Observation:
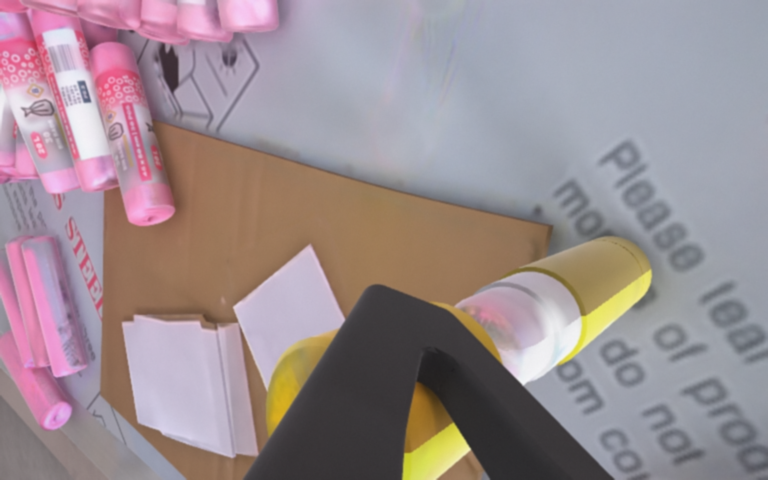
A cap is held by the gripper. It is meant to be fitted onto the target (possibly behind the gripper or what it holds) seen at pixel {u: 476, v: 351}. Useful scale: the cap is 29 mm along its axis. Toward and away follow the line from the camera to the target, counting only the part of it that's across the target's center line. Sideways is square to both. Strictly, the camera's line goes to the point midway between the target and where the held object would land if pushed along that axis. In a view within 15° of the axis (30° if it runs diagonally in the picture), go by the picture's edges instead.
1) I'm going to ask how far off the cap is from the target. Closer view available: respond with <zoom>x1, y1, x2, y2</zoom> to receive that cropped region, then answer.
<zoom>350, 260, 560, 470</zoom>
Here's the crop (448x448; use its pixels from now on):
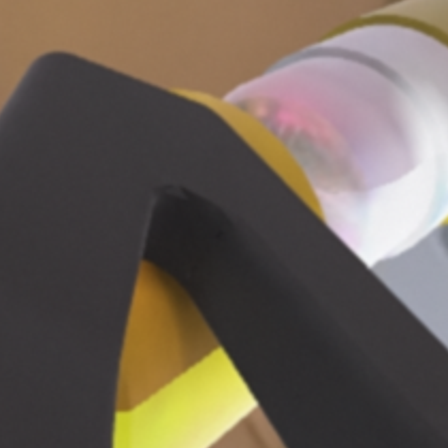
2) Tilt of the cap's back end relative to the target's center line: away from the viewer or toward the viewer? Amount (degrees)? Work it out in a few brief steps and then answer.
Leading end at (187,243)
10 mm back along its center line: (120,280)
If it were straight, that would be at (116,284)
The difference has a component of 5.2 px toward the viewer
At about 9.79 px/mm, that's 5.2 / 9.79 = 0.5 mm
Its back end leans asin(0.5 / 10) = 3° that way, so its leading end points away from the viewer
=> Toward, 3°
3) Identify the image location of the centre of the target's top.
(268,194)
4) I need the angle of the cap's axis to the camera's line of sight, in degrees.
35°
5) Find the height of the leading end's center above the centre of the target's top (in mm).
14.0 mm
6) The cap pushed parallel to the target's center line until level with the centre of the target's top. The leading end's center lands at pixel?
(269,196)
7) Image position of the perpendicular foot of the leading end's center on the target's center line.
(186,241)
